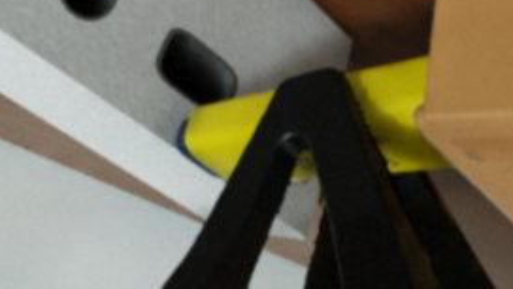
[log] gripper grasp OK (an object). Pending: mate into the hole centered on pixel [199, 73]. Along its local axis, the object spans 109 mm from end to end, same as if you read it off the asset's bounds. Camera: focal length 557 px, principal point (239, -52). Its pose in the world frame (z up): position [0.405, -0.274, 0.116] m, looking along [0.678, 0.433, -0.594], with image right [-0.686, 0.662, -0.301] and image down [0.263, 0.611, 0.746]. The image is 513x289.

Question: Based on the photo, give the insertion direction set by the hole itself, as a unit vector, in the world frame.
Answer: [1.00, 0.00, 0.00]
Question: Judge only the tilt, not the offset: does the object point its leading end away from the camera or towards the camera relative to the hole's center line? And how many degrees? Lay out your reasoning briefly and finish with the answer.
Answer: Leading end at (199, 149)
50 mm back along its center line: (370, 123)
If it were straight, that would be at (360, 144)
The difference has a component of 13.9 px away from the camera
At about 2.86 px/mm, that's 13.9 / 2.86 = 4.9 mm
Its rear end leans asin(4.9 / 50) = 6° that way, so its leading end points towards the camera
Answer: towards, 6°
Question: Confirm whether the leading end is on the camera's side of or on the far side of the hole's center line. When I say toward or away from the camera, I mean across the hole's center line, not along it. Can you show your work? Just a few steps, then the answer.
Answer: Leading end at (199, 149), hole at (199, 73)
Gap along the axis ≈ 4.6 mm
Pushed straight in, it lands at (188, 149)
Its miss has a component of 16.6 px towards the camera
Scale that way ≈ 2.87 px/mm
Offset = 16.6 / 2.87 = 5.8 mm
Answer: camera's side
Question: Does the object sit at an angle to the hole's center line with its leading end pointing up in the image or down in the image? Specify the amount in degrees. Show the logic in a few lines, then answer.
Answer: Leading end at (199, 149)
50 mm back along its center line: (370, 123)
If it were straight, that would be at (360, 144)
The difference has a component of 18.4 px up in the image
At about 5.26 px/mm, that's 18.4 / 5.26 = 3.5 mm
Its rear end leans asin(3.5 / 50) = 4° that way, so its leading end points down in the image
Answer: down, 4°
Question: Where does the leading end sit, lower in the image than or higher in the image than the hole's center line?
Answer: lower
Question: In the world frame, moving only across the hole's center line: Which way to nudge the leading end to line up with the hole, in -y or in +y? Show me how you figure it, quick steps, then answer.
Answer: Move down in the image ≈ -19.5 mm, along [0.00, 0.54, 0.84]
Move away from the camera ≈ 5.8 mm, along [0.00, 0.84, -0.54]
y: -19.5 × 0.54 + 5.8 × 0.84 = -5.7 mm
Answer: -y
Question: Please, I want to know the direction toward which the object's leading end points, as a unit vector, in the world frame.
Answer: [0.99, -0.04, 0.11]
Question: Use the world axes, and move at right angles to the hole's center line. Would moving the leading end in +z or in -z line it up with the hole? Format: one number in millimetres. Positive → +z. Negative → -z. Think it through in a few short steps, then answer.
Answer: Move down in the image ≈ -19.5 mm, along [0.00, 0.54, 0.84]
Move away from the camera ≈ 5.8 mm, along [0.00, 0.84, -0.54]
z: -19.5 × 0.84 + 5.8 × -0.54 = -19.5 mm
Answer: -19.5
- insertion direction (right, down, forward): [-0.69, 0.26, 0.68]
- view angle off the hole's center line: 40°
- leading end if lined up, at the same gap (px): (209, 71)
